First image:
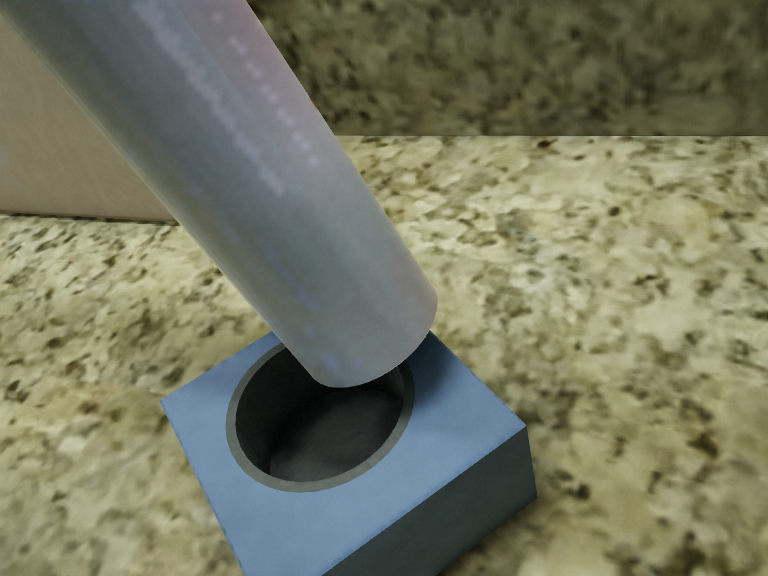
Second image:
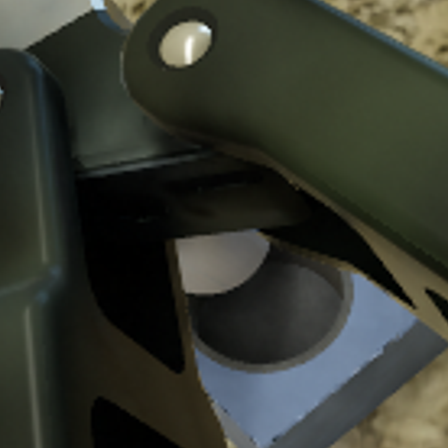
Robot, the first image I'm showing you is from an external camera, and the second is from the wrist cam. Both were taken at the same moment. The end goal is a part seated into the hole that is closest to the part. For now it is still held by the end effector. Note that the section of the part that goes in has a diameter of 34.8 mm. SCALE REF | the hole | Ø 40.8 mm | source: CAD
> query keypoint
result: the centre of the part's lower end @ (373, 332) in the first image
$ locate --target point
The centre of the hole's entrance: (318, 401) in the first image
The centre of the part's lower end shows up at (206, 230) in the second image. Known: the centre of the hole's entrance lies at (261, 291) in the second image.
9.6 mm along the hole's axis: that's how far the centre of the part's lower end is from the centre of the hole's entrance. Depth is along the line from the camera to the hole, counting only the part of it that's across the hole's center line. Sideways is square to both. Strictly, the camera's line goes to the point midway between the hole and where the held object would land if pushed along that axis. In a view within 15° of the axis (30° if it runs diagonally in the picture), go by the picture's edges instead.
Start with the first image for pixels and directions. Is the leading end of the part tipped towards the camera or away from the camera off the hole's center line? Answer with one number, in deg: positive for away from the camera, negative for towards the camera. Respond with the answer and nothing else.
-15

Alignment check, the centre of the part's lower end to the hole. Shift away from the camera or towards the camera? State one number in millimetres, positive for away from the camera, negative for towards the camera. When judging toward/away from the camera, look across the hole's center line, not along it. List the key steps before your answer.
The first image: leading end at (373, 332), hole at (318, 401)
The second image: leading end at (206, 230), hole at (261, 291)
Let g be the gap along the axis, d the offset away from the first image's camera, and s the offset to the right in the first image
s ≈ 18.1 mm
In the first image it looks 8.0 mm out along the axis: 0.63 g + 0.77 d - 0.07 s = 8.0
In the second image it looks -9.0 mm across the axis (right is positive): -0.96 d - 0.29 s = -9.0
Solving: g = 9.9 mm, d = 3.9 mm
Answer: -3.9

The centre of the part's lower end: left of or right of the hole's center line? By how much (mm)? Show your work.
Leading end at (373, 332), hole at (318, 401)
Gap along the axis ≈ 9.6 mm
Pushed straight in, it lands at (383, 358)
Its miss has a component of 77.1 px right
Scale that way ≈ 4.26 px/mm
Offset = 77.1 / 4.26 = 18.1 mm
Answer: right, 18.1 mm
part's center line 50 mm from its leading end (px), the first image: (241, 158)
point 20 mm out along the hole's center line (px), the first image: (291, 348)
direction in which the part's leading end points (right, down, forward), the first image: [0.50, 0.70, 0.50]
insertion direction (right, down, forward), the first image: [0.23, 0.68, 0.70]
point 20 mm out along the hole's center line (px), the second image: (251, 256)
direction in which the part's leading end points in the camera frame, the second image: [0.46, 0.22, 0.86]
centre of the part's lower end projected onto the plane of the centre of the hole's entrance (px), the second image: (212, 246)

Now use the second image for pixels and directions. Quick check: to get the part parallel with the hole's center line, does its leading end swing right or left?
left

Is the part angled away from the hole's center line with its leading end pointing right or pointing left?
right

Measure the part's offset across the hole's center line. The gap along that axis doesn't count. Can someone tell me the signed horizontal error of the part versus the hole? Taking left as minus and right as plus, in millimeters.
-8.5 mm

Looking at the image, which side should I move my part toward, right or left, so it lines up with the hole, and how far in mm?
Right, 8.5 mm
